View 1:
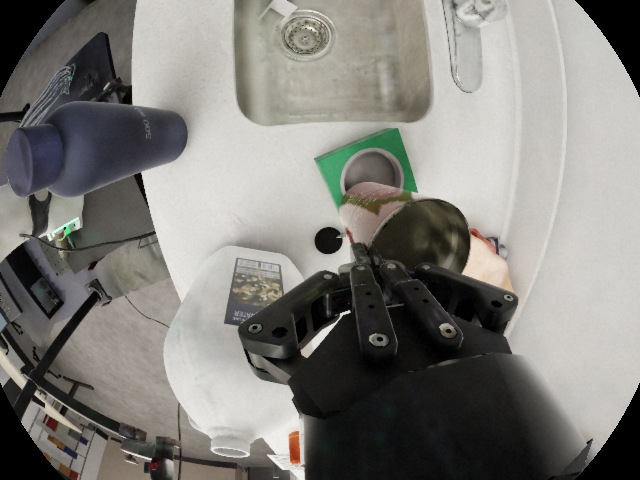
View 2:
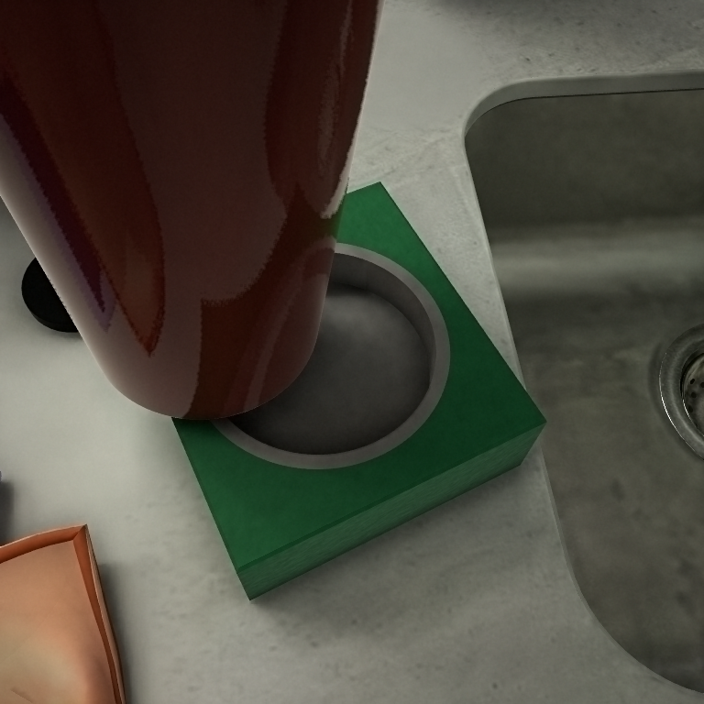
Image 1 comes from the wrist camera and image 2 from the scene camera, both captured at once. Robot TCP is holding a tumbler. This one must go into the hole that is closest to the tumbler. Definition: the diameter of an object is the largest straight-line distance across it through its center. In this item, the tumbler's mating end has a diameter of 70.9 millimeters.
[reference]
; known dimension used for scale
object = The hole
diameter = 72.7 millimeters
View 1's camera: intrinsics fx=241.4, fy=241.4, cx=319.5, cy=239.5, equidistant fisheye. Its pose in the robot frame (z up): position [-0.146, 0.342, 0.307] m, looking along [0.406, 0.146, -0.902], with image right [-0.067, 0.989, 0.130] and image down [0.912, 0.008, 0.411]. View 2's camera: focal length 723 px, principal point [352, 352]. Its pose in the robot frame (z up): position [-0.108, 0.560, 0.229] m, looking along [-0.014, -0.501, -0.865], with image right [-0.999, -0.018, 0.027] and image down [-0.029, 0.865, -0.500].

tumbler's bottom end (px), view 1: [366, 209]
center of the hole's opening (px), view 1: [373, 181]
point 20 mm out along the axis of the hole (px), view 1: [379, 184]
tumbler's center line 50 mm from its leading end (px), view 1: [380, 221]
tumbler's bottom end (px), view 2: [207, 321]
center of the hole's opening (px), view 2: [319, 345]
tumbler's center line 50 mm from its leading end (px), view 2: [190, 211]
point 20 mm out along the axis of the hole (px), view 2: [318, 309]
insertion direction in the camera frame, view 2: [-0.03, 0.50, 0.87]
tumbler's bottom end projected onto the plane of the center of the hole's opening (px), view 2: [208, 327]
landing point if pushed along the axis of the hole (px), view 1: [365, 209]

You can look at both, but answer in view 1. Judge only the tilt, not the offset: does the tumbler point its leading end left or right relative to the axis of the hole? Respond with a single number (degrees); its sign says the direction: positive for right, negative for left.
1.1

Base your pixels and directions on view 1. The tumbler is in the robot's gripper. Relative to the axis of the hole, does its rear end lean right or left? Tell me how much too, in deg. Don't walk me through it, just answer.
left, 1.1 degrees

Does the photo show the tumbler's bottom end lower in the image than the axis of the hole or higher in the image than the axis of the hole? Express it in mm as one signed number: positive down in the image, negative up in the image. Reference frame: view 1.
34.4

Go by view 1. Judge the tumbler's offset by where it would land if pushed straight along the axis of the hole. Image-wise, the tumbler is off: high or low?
Low

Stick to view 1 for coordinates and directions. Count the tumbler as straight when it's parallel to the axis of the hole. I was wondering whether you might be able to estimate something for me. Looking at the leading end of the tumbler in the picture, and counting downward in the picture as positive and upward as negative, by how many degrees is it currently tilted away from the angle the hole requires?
+3.4°

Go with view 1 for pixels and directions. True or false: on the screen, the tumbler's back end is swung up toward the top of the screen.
True

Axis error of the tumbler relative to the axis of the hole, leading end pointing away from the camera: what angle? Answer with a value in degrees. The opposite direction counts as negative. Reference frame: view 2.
-0.7
